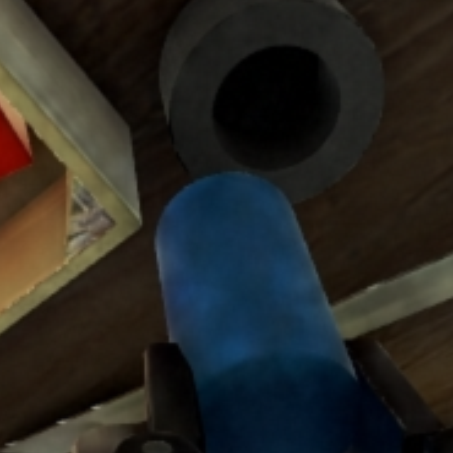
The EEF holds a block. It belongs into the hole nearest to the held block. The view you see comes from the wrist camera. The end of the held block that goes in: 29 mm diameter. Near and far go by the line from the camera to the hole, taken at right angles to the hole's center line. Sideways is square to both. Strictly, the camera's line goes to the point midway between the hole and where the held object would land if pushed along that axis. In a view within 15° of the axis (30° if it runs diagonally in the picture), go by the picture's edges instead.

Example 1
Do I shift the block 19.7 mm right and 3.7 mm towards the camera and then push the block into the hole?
No. Tilt the block's rear end 4° towards the camera, pivoting on its leading end. Then make that move, and slide it straight in.

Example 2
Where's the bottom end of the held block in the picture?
(224, 234)

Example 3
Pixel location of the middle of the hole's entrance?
(275, 110)

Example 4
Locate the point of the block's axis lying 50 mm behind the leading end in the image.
(262, 385)

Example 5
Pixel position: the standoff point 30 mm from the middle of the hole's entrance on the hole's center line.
(300, 158)

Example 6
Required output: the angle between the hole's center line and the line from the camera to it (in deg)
22°

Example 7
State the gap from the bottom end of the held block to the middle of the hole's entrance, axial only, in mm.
41.6 mm

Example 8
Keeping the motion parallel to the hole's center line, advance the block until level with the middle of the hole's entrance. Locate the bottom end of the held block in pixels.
(202, 158)

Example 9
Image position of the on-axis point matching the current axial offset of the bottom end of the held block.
(311, 180)
